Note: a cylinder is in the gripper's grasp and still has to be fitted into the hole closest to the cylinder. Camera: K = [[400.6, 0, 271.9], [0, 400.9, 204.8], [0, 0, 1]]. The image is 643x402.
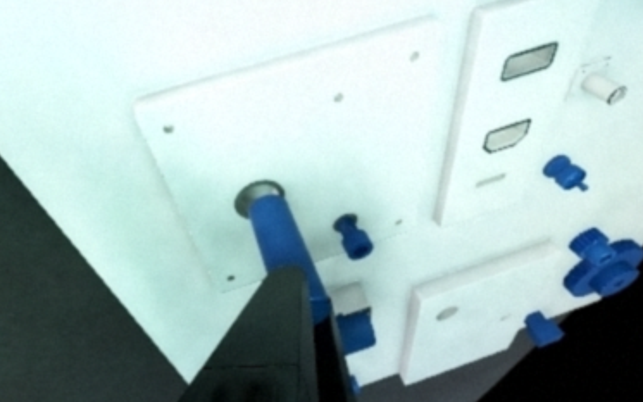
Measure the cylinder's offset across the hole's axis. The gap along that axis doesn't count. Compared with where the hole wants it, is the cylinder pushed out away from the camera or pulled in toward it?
Pulled in

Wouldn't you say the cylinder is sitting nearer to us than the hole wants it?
Yes

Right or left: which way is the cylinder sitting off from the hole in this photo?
right

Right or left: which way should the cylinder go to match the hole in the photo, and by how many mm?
Left, 1.9 mm

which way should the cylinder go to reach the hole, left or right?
left
